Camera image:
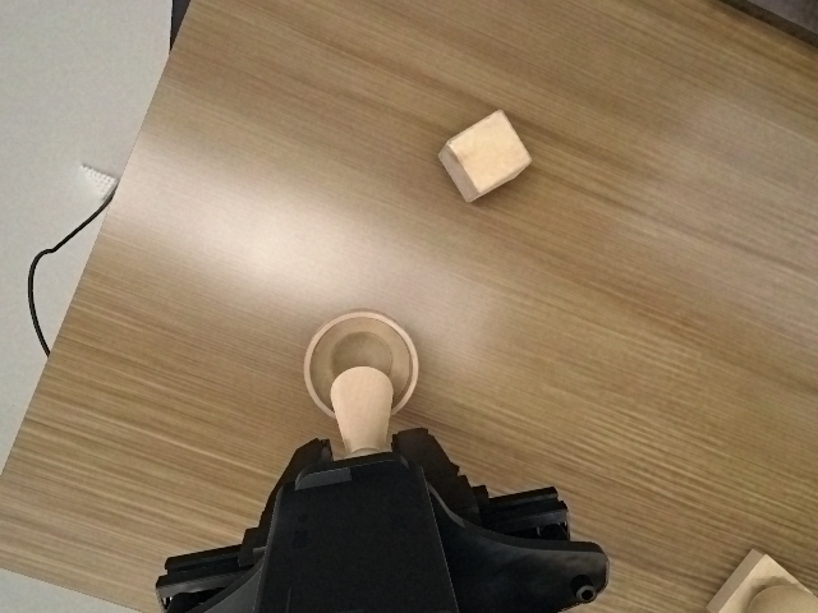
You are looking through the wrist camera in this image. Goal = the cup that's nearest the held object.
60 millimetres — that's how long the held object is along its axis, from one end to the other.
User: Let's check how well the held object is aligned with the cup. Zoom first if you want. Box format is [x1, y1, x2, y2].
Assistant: [240, 240, 470, 470]
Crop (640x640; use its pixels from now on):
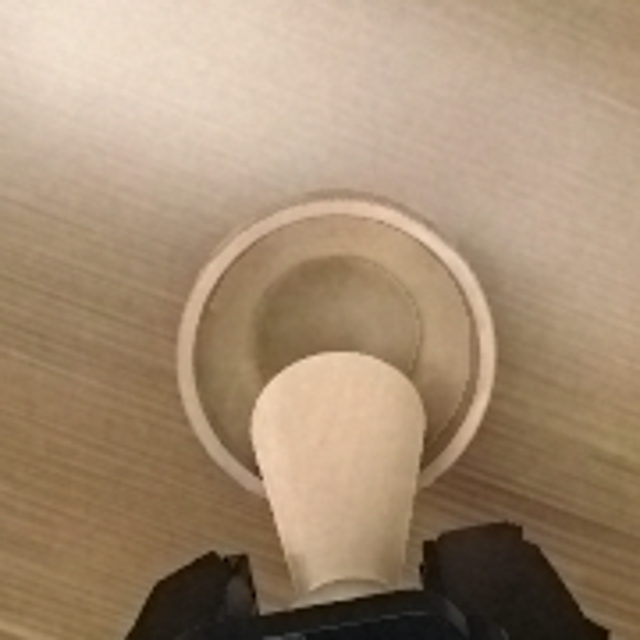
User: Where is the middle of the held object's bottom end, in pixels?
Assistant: (338,425)
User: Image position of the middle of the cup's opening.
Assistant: (337,357)
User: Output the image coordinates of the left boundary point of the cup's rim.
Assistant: (192,359)
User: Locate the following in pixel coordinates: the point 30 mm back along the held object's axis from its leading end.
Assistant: (346,559)
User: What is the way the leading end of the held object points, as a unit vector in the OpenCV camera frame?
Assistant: [-0.11, -0.41, 0.90]
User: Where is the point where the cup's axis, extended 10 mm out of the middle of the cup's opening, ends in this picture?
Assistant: (338,367)
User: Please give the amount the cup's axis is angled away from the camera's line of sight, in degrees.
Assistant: 8 degrees
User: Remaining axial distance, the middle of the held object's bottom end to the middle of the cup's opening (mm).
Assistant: Can't tell exactly from nearly end-on: probably 0 to 10 mm. A side view would settle it.
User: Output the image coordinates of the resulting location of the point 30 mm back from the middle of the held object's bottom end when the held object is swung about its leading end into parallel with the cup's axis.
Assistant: (340,472)
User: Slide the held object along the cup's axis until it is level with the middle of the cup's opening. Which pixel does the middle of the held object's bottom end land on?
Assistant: (338,416)
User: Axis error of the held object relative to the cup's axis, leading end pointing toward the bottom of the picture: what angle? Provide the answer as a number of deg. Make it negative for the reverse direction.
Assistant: -23
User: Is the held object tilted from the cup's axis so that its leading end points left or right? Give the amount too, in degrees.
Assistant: left, 1 degree
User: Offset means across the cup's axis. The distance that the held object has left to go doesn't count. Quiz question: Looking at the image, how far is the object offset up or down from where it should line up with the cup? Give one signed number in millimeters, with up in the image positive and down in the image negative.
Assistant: -8.9 mm
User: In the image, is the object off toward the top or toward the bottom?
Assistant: Bottom
